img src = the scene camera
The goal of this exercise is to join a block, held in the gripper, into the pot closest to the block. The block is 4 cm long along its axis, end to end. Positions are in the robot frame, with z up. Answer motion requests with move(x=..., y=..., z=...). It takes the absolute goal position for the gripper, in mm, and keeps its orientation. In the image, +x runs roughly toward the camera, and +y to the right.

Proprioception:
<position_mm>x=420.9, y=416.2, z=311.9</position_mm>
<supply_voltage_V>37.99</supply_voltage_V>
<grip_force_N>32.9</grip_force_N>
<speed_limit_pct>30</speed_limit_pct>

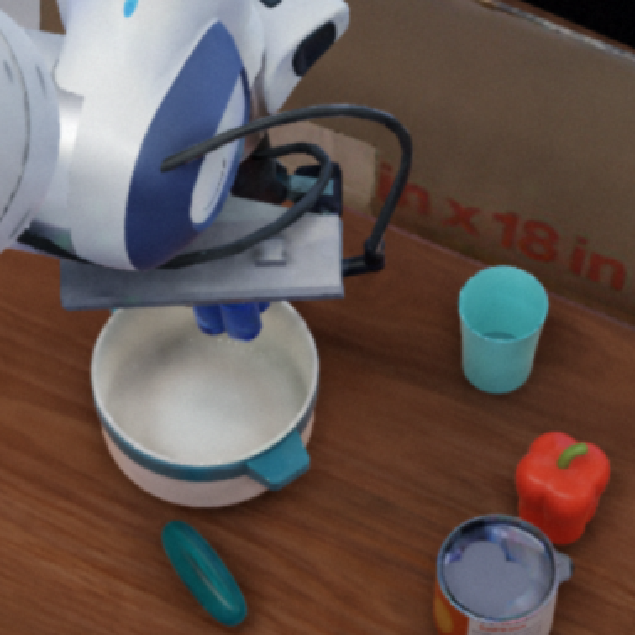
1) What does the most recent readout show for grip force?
32.9 N
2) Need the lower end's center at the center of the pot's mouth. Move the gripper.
move(x=445.2, y=398.9, z=293.3)
